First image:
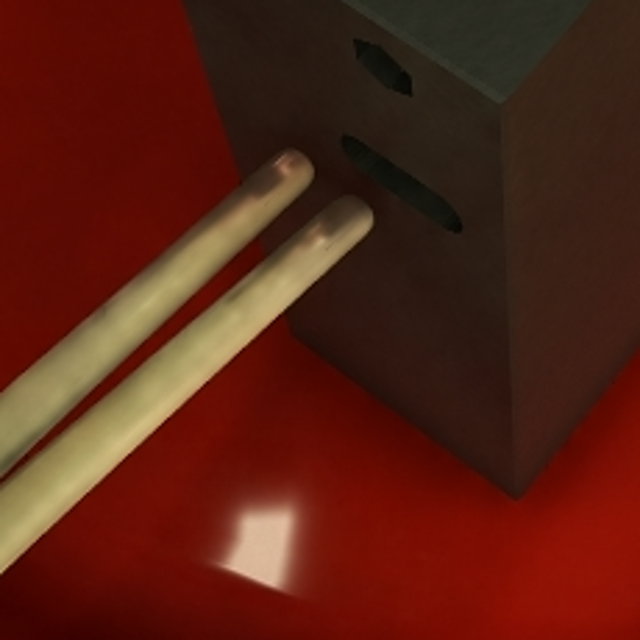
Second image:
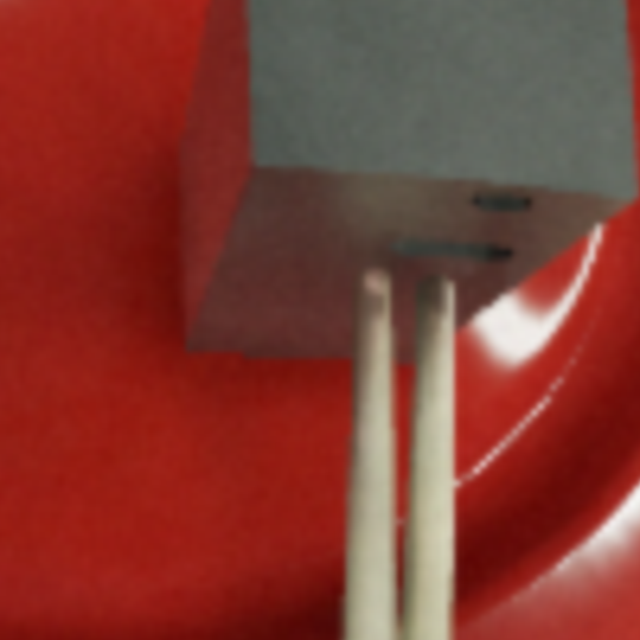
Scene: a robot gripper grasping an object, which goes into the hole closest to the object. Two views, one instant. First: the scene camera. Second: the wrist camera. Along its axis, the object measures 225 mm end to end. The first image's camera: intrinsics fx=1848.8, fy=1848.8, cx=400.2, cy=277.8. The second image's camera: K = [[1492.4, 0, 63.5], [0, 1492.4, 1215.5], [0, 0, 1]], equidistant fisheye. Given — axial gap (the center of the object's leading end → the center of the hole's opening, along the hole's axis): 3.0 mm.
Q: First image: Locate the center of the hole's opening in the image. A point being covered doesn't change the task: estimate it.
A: (401, 184)

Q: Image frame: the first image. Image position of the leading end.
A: (333, 183)

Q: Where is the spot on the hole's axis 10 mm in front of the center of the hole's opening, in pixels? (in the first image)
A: (325, 271)

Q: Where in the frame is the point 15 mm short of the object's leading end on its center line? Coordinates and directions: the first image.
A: (207, 296)

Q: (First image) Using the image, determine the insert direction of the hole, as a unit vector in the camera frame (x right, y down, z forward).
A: [0.62, -0.73, 0.28]

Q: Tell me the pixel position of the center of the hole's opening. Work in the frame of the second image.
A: (452, 249)

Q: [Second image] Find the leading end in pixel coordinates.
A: (403, 274)

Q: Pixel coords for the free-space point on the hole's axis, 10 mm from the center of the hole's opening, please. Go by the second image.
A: (454, 338)

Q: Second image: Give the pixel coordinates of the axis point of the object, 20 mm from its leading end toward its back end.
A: (402, 449)

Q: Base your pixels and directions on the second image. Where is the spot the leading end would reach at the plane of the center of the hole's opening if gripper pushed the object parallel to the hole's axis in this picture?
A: (402, 248)

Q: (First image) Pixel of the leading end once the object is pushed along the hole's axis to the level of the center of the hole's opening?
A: (355, 157)

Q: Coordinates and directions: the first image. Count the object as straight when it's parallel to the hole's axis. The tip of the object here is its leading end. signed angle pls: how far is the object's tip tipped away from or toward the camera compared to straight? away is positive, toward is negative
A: +7°

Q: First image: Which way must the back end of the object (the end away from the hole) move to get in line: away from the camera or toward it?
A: Away from the camera

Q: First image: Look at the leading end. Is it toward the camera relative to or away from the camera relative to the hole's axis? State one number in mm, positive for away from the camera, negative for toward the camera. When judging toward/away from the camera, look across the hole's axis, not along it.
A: +3

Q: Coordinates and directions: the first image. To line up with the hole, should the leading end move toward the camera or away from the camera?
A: toward

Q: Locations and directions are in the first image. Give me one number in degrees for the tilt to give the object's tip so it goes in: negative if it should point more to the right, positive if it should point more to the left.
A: +6°

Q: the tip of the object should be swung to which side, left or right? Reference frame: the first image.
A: left

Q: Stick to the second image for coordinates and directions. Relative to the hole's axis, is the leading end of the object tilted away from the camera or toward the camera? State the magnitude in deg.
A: 9° away

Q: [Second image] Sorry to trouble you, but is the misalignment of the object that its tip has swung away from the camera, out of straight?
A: Yes
